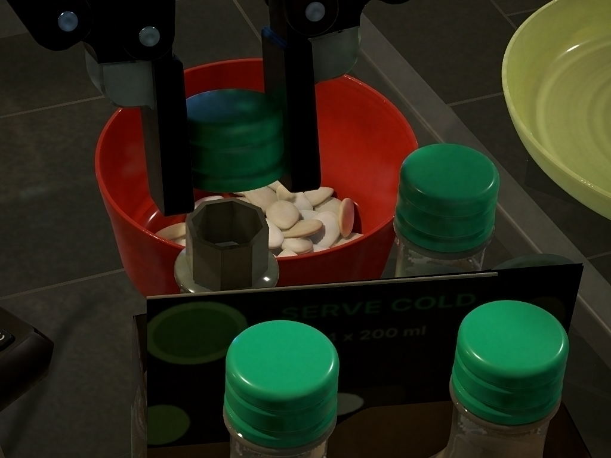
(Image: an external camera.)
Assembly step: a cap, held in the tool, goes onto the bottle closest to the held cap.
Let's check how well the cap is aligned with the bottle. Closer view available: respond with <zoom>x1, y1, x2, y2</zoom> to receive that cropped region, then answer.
<zoom>90, 30, 360, 300</zoom>
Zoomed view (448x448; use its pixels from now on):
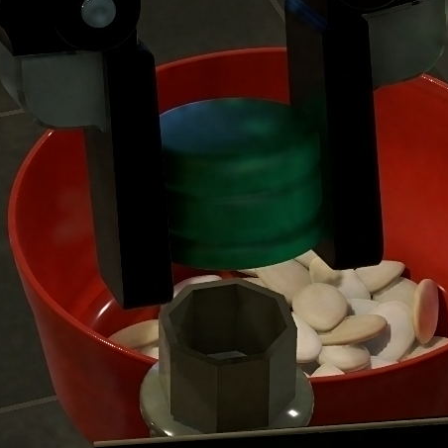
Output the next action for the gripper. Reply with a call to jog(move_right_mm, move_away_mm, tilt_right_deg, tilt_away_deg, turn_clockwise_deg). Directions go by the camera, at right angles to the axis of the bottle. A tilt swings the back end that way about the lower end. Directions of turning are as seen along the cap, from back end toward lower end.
jog(-1.0, 3.7, 5, -15, 0)
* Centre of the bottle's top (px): (227, 320)
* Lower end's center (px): (235, 236)
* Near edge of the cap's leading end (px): (233, 273)
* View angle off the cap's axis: 66°
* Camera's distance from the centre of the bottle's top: 43.2 cm
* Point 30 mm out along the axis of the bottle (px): (230, 159)
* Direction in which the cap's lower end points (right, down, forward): [0.05, 0.90, 0.43]
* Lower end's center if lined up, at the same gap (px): (229, 220)
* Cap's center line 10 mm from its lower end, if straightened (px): (236, 180)
